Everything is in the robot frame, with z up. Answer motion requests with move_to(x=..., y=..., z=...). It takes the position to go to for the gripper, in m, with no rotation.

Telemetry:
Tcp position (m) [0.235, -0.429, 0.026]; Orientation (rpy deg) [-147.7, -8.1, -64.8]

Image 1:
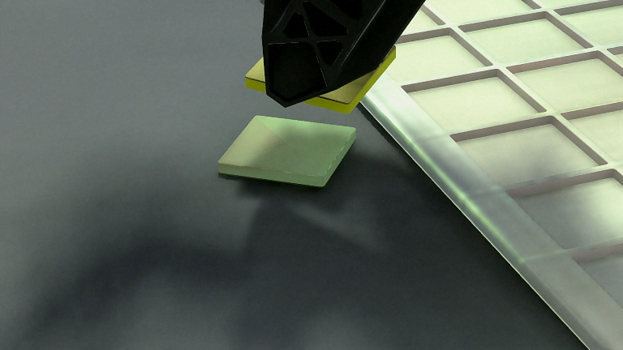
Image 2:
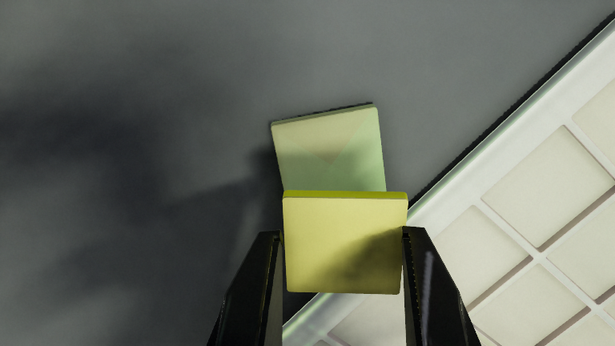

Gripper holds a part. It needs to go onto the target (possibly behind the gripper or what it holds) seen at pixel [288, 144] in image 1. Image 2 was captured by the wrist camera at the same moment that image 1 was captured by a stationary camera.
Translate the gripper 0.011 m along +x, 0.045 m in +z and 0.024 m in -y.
move_to(x=0.246, y=-0.453, z=0.071)
